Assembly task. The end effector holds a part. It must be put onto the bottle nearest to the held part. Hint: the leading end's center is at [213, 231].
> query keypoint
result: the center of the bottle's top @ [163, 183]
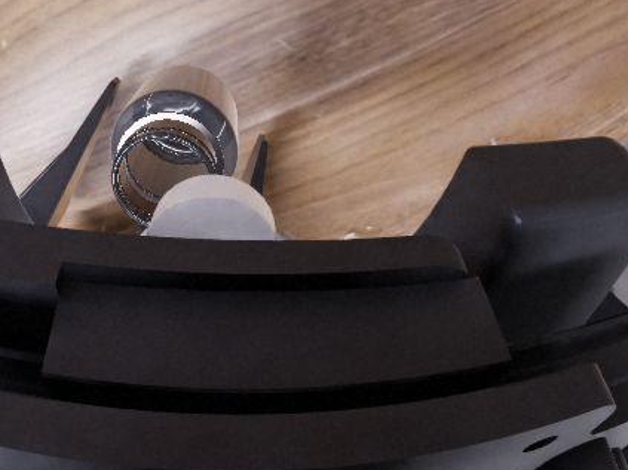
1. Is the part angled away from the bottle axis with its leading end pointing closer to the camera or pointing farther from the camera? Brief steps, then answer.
If it were straight, the part would be seen about 28° from end-on
It's seen about 24° from end-on
Its rear end leans 28 - 24 = 4° closer to the camera, so its leading end points farther from the camera
Answer: farther
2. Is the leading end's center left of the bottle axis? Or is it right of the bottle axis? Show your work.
Leading end at [213, 231], bottle at [163, 183]
Gap along the axis ≈ 6.8 mm
Pushed straight on, it lands at [214, 221]
Its miss has a component of 57.1 px right
Scale that way ≈ 3.23 px/mm
Offset = 57.1 / 3.23 = 17.7 mm
Answer: right
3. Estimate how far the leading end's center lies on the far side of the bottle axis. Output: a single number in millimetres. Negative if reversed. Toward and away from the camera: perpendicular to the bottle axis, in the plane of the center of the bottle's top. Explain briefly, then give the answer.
Leading end at [213, 231], bottle at [163, 183]
Gap along the axis ≈ 6.8 mm
Pushed straight on, it lands at [214, 221]
Its miss has a component of 27.3 px farther from the camera
Scale that way ≈ 2.82 px/mm
Offset = 27.3 / 2.82 = 9.7 mm
Answer: 9.7
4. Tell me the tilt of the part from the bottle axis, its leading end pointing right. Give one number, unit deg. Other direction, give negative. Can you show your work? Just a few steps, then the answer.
Leading end at [213, 231]
10 mm back along its center line: [211, 244]
If it were straight, that would be at [212, 246]
The difference has a component of 0.6 px left
At about 3.51 px/mm, that's 0.6 / 3.51 = 0.2 mm
Its rear end leans asin(0.2 / 10) = 1° that way, so its leading end points right
Answer: 1
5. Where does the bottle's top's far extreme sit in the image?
[155, 229]
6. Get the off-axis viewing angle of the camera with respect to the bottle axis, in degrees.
24°
